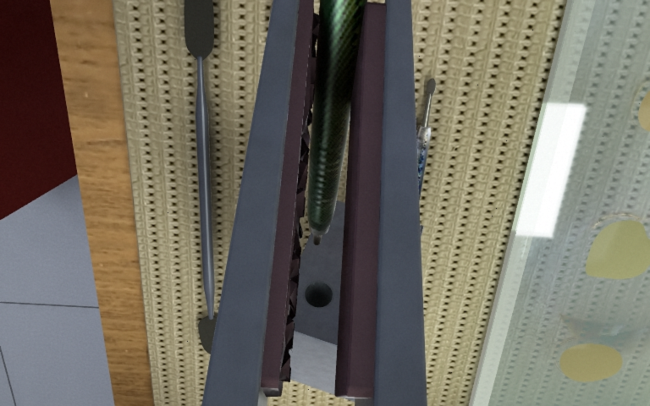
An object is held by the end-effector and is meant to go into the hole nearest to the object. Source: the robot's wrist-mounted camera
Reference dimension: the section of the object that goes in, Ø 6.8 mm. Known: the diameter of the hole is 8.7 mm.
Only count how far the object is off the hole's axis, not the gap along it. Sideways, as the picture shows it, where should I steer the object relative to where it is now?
Further right
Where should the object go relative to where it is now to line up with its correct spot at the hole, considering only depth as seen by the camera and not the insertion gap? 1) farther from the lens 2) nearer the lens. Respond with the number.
1
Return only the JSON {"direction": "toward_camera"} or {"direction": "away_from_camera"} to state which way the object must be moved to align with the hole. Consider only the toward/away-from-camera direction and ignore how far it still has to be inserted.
{"direction": "away_from_camera"}
